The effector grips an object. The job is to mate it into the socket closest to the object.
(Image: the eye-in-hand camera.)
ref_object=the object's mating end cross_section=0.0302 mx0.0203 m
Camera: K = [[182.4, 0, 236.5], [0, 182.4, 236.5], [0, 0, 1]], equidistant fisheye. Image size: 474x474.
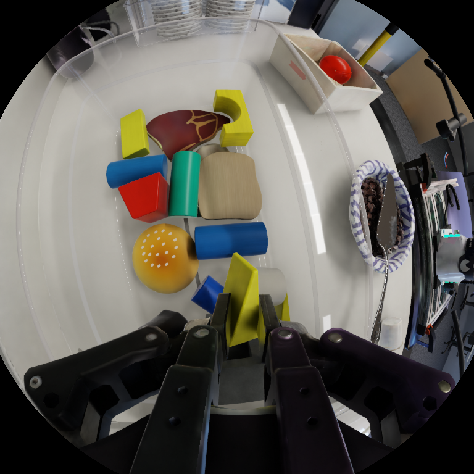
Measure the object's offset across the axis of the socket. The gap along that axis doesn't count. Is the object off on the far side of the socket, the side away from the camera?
No
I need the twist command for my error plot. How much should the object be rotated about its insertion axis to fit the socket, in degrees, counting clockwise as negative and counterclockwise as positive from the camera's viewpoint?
-16°
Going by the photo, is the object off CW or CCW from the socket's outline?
It's off 16° CCW.
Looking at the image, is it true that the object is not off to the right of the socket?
No
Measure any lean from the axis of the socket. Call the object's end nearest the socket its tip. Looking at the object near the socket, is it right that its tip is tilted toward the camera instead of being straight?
No
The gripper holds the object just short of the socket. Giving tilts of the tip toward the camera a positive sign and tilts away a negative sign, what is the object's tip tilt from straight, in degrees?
-16°
